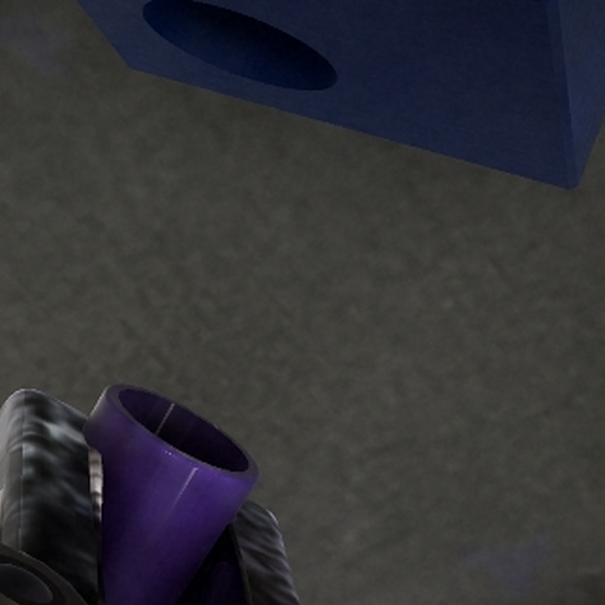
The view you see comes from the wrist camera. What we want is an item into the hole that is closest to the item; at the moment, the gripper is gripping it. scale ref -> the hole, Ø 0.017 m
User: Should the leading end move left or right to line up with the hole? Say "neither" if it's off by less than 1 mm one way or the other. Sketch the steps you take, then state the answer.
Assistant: Leading end at (184, 429), hole at (239, 46)
Gap along the axis ≈ 31.0 mm
Pushed straight in, it lands at (319, 70)
Its miss has a component of 83.0 px right
Scale that way ≈ 12.29 px/mm
Offset = 83.0 / 12.29 = 6.8 mm
=> Left
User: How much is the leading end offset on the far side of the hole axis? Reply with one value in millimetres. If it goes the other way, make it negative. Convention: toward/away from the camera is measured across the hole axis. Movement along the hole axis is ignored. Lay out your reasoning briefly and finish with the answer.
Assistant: Leading end at (184, 429), hole at (239, 46)
Gap along the axis ≈ 31.0 mm
Pushed straight in, it lands at (319, 70)
Its miss has a component of 5.2 px toward the camera
Scale that way ≈ 3.51 px/mm
Offset = 5.2 / 3.51 = 1.5 mm
=> -1.5
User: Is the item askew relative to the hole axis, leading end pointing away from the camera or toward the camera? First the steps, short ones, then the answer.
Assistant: If it were straight, the item would be seen about 87° from end-on
It's seen about 105° from end-on
Its back end leans 105 - 87 = 18° away from the camera, so its leading end points toward the camera
=> Toward
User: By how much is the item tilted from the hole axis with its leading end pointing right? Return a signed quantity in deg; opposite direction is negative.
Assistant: 9
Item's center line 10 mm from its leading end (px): (125, 529)
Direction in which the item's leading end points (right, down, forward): [0.47, -0.81, -0.34]
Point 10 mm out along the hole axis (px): (196, 161)
